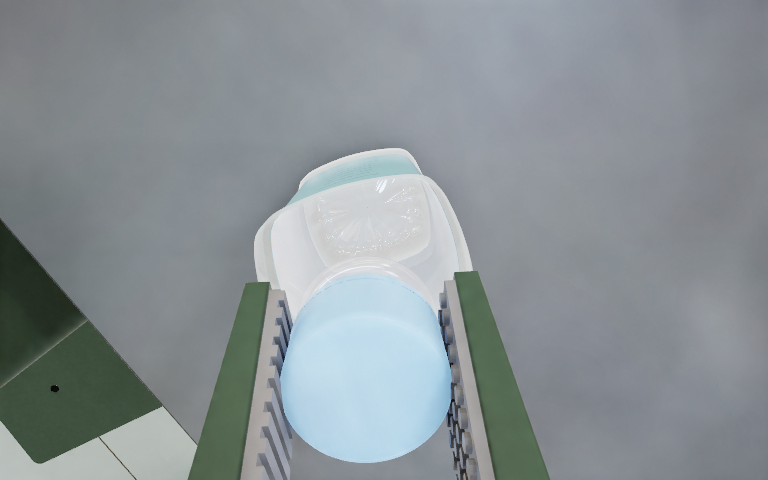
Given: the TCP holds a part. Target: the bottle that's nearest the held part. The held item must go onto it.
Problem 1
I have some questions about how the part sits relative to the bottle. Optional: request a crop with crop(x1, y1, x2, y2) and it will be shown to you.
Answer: crop(220, 180, 510, 470)
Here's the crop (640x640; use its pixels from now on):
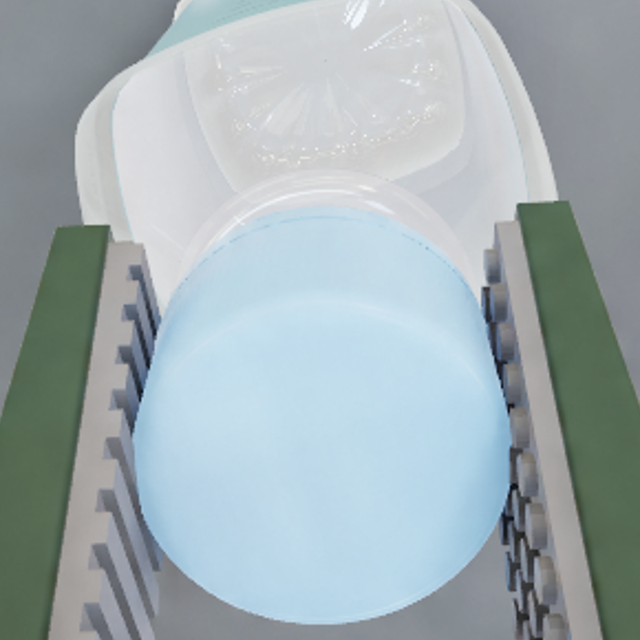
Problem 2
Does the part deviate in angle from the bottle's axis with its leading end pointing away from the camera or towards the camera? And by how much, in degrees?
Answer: 3° towards
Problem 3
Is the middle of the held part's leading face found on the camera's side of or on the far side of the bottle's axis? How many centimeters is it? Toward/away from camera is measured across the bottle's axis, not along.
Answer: 0.2 cm to the camera's side
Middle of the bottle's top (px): (325, 320)
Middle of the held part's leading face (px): (323, 357)
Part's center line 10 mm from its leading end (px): (323, 414)
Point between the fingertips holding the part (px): (320, 320)
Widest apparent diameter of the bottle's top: 312 px
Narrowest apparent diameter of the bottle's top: 285 px
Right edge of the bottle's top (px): (481, 319)
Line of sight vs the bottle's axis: 24°
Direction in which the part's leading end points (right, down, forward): [-0.03, -0.30, 0.95]
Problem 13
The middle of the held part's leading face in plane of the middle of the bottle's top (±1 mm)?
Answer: No
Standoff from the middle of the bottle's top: 1.4 cm
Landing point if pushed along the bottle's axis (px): (323, 300)
